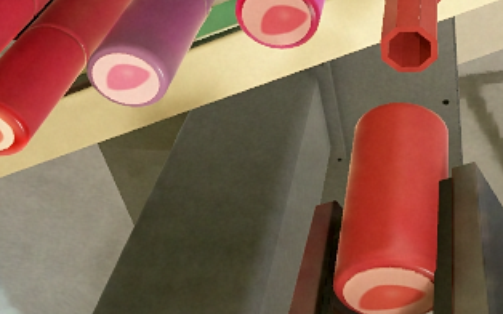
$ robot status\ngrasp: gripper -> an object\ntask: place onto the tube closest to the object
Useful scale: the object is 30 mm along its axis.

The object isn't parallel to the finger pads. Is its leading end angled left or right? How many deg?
0.1° right

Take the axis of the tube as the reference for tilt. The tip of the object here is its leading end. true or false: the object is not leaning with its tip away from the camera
true

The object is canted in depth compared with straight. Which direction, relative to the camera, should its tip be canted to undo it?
Away from the camera

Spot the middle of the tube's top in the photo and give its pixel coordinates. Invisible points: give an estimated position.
(409, 50)

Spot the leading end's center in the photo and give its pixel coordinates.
(401, 133)

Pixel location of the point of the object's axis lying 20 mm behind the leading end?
(395, 231)

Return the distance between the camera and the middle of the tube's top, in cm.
14.1 cm

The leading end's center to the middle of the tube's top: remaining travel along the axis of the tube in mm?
25 mm

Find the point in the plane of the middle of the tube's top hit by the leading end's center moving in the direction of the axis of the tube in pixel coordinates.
(406, 51)
